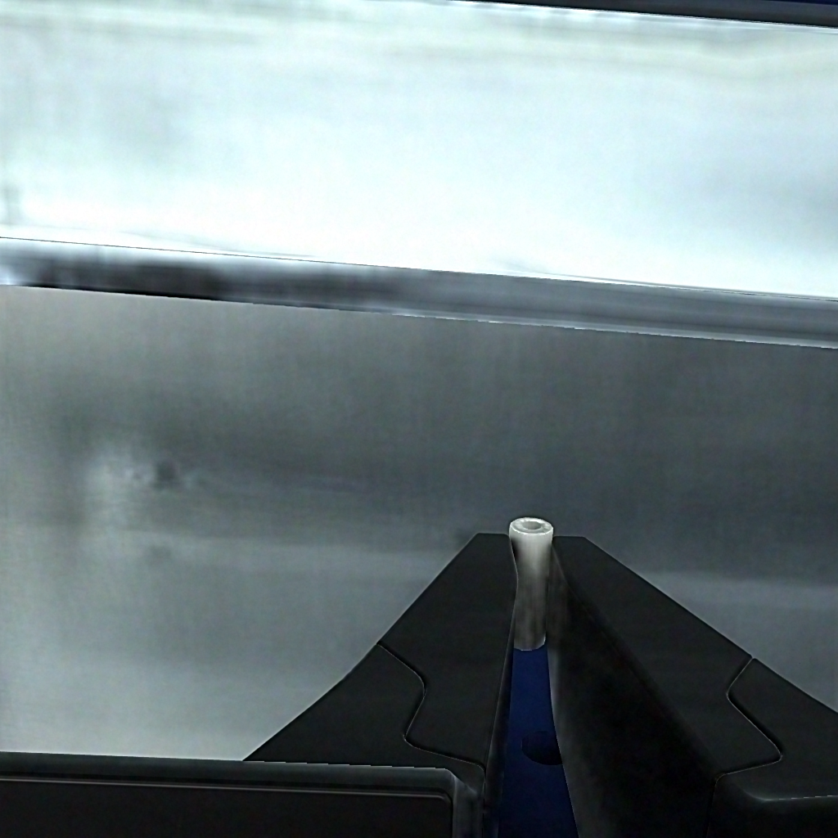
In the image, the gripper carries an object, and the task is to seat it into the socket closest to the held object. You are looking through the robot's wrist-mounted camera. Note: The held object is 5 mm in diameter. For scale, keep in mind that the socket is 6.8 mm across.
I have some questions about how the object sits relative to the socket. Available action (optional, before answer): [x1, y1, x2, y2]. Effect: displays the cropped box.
[310, 448, 700, 838]
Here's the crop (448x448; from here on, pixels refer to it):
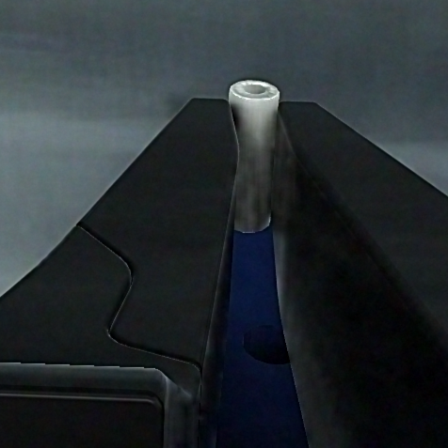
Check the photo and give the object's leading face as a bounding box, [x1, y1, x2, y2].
[222, 208, 269, 233]
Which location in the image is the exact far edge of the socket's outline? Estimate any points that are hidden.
(273, 325)
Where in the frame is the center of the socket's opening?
(272, 344)
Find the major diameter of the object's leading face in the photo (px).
48
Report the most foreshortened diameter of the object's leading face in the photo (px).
25
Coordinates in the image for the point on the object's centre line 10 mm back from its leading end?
(251, 134)
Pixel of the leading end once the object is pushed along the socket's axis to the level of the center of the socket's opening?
(238, 354)
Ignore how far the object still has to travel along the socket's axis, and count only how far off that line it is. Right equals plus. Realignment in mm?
4 mm
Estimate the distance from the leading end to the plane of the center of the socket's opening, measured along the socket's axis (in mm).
17
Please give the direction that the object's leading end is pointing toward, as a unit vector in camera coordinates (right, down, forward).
[-0.02, 0.95, 0.31]
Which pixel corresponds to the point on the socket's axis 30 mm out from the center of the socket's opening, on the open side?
(290, 95)
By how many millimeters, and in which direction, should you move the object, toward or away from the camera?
3 mm away from the camera
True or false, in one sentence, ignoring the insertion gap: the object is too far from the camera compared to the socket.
False, it is not too far from the camera.
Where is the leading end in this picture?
(246, 220)
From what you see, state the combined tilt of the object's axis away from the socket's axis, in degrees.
0.7
